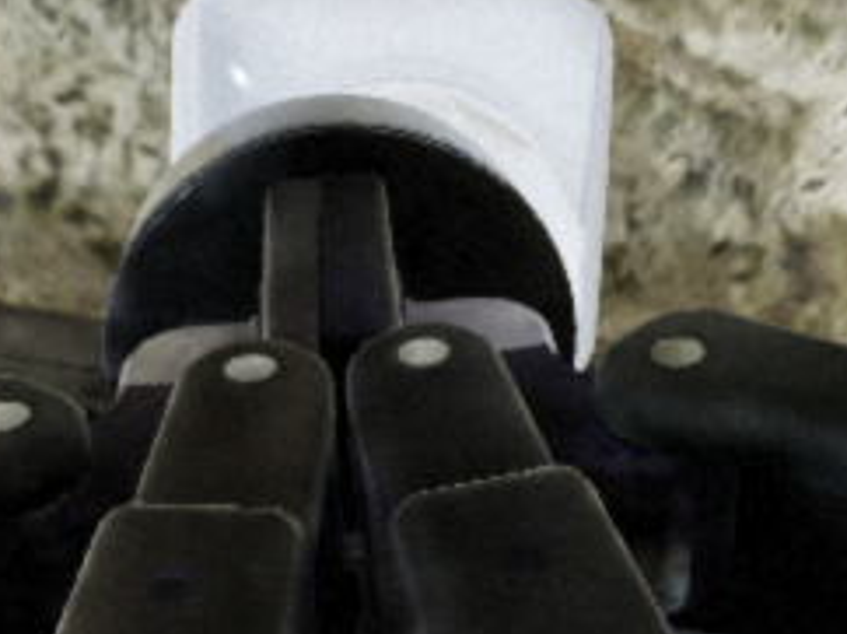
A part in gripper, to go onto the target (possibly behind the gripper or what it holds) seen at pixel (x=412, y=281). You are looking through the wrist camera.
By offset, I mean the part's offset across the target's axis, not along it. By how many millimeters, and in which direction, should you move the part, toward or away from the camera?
3 mm away from the camera

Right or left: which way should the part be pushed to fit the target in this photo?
It should be pushed to the right.

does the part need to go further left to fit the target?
no
